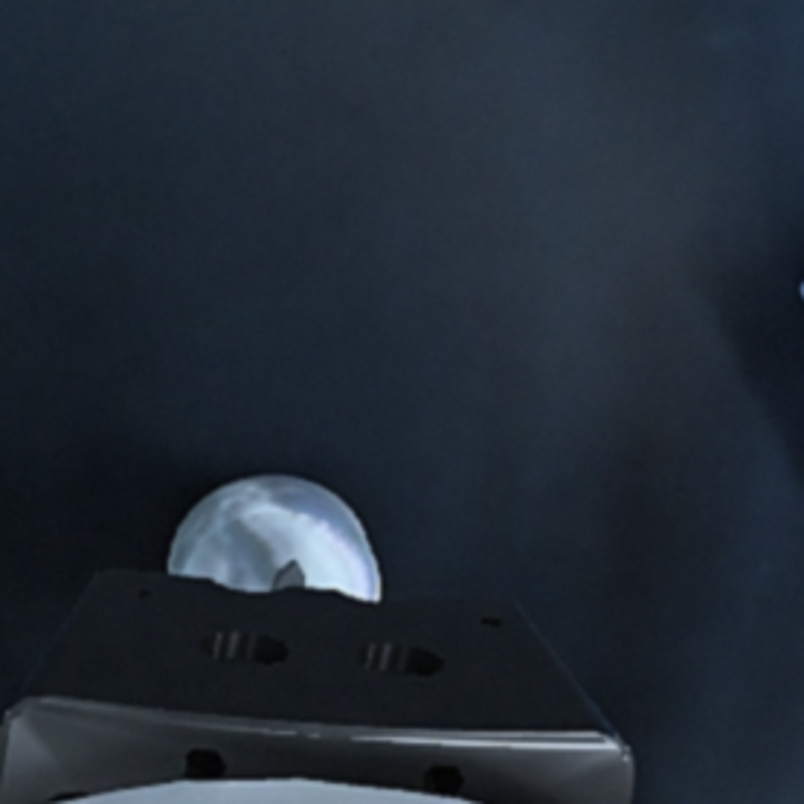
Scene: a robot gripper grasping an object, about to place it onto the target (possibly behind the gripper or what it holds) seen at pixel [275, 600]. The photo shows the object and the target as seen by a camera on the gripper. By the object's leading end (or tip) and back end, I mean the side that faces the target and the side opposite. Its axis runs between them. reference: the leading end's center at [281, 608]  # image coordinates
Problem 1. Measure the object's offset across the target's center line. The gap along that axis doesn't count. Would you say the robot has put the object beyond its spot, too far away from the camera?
No
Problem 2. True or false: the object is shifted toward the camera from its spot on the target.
True
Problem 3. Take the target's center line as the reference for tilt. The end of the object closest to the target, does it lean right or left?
It leans right.
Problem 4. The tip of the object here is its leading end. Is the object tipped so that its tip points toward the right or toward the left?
Its tip points toward the right.
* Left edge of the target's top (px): [172, 617]
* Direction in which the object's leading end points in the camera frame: [0.01, -0.21, 0.98]
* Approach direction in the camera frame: [-0.12, -0.22, 0.97]
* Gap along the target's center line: 7.6 mm
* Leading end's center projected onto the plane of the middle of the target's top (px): [276, 586]
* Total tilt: 7°
